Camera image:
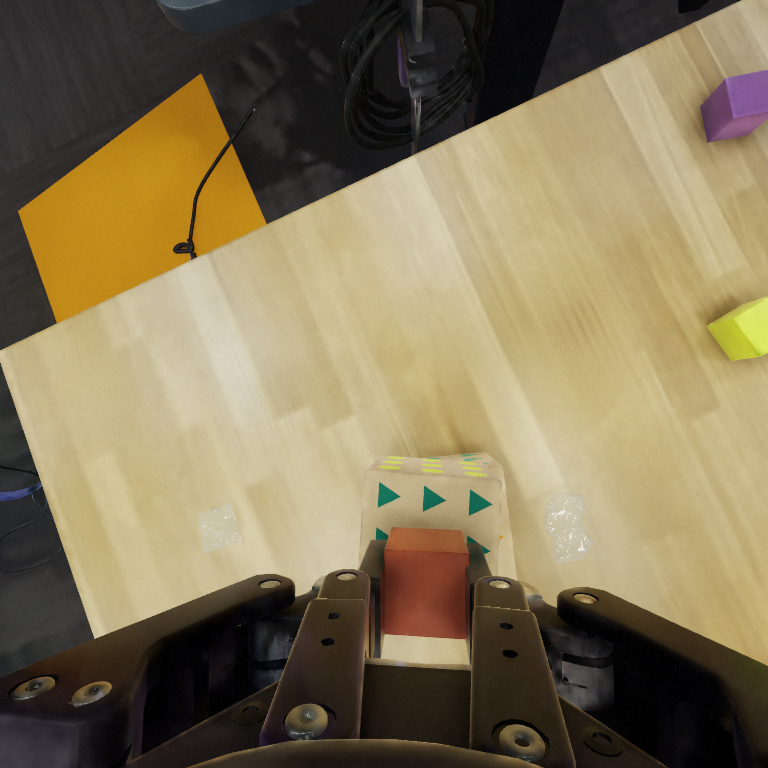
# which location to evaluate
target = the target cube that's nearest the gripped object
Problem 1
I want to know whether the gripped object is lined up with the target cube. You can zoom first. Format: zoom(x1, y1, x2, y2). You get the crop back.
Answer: zoom(300, 410, 580, 690)
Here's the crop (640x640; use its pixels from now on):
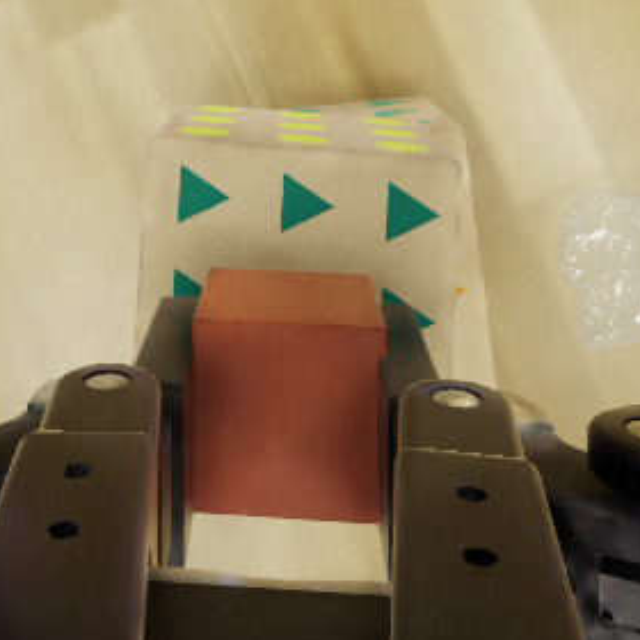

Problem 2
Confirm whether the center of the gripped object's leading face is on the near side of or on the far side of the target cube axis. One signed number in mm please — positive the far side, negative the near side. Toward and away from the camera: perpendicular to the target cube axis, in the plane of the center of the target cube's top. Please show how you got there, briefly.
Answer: Leading end at [287, 351], target cube at [293, 309]
Gap along the axis ≈ 12.7 mm
Pushed straight on, it lands at [288, 324]
Its miss has a component of 14.7 px to the far side
Scale that way ≈ 6.06 px/mm
Offset = 14.7 / 6.06 = 2.4 mm
Answer: 2.4

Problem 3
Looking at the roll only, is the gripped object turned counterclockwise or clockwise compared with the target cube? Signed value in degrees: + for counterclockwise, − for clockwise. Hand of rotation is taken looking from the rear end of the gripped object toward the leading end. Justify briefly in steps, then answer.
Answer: Across its leading end, its midline runs from [206, 347] to [370, 355]
Matched to the target cube, that would run from [206, 343] to [370, 359]
So it's rolled about 3° counterclockwise
Answer: 3

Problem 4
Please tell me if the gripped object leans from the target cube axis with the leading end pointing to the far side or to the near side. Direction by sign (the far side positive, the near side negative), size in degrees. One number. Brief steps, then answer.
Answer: If it were straight, the gripped object would be seen about 19° from end-on
It's seen about 19° from end-on
Its rear end leans 19 - 19 = 0°
Answer: 0

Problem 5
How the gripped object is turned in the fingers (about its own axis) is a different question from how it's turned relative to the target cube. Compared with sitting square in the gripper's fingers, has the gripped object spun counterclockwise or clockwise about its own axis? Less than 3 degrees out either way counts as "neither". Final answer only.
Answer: neither
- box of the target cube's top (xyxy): [126, 138, 463, 489]
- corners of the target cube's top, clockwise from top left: [146, 138], [463, 163], [446, 489], [126, 453]
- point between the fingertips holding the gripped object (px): [285, 364]
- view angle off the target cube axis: 17 degrees
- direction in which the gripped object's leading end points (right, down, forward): [0.10, 0.05, 0.99]
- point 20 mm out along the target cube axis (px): [292, 352]
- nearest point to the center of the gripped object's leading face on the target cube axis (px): [293, 335]
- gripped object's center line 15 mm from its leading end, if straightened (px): [286, 389]
